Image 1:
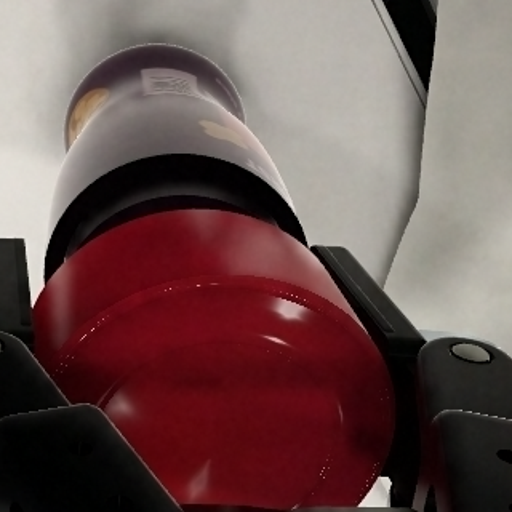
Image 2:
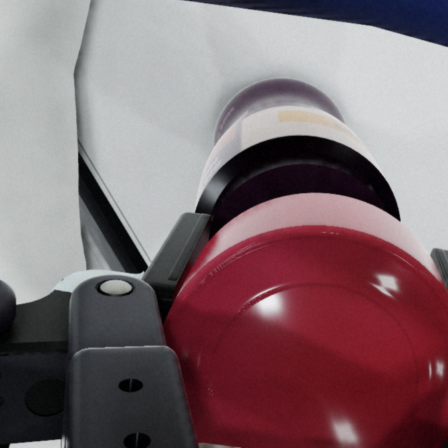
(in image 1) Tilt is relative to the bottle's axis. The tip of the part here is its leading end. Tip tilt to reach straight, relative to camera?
4° away from the camera.

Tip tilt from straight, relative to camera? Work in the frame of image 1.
4° toward the camera.

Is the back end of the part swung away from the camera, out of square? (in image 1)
Yes

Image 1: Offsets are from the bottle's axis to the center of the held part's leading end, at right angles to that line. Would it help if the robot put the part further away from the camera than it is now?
Yes

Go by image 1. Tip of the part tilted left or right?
Left
